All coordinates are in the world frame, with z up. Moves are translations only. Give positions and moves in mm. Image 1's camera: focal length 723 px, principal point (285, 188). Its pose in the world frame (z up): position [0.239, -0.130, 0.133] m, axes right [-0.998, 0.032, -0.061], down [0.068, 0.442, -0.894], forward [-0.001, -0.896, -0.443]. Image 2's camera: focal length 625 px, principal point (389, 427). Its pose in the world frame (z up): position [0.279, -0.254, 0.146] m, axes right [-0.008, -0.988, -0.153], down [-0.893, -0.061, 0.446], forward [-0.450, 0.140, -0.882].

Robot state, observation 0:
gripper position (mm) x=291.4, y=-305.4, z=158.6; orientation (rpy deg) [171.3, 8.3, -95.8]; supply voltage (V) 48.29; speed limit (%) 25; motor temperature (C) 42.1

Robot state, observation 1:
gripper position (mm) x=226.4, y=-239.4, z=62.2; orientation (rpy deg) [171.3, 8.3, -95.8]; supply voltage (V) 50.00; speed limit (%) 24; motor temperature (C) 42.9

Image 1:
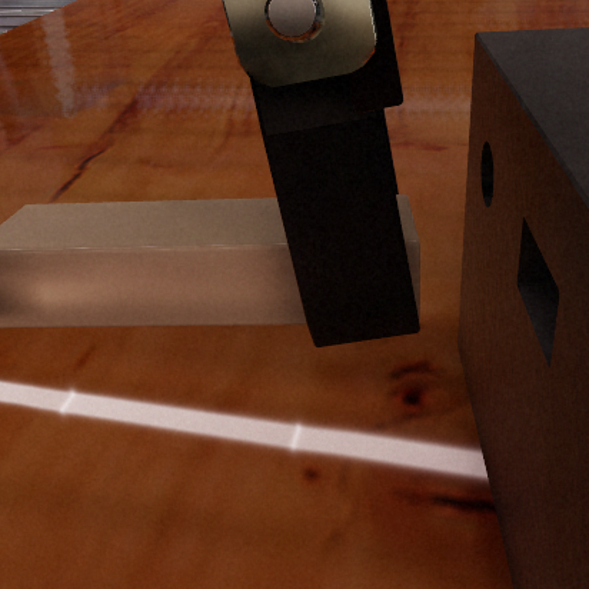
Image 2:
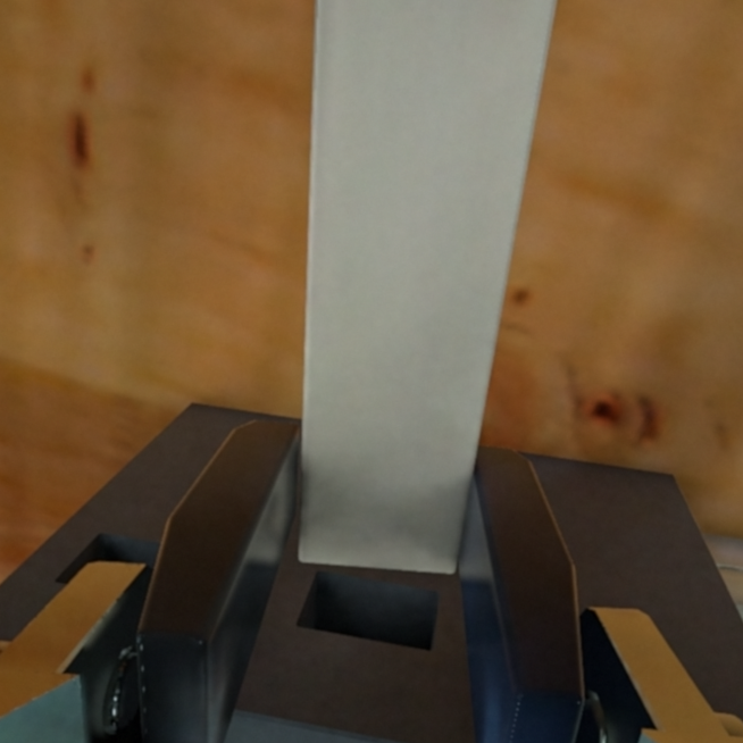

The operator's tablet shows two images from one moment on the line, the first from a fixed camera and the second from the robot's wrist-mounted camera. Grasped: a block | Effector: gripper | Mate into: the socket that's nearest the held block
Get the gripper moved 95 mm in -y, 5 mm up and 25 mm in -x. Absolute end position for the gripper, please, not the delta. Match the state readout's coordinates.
x=201.4, y=-334.4, z=67.2
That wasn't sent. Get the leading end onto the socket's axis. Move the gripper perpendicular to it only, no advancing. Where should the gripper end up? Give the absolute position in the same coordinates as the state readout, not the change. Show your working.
Now at x=226.4, y=-239.4, z=62.2
Move by x=0.1, y=0.9, z=-6.8
x: 226.4 + 0.1 = 226.5
y: -239.4 + 0.9 = -238.5
z: 62.2 - 6.8 = 55.4
Final answer: x=226.5, y=-238.5, z=55.4
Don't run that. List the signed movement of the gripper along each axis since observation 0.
x=-65.0, y=66.0, z=-96.4
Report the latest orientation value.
[171.3, 8.3, -95.8]
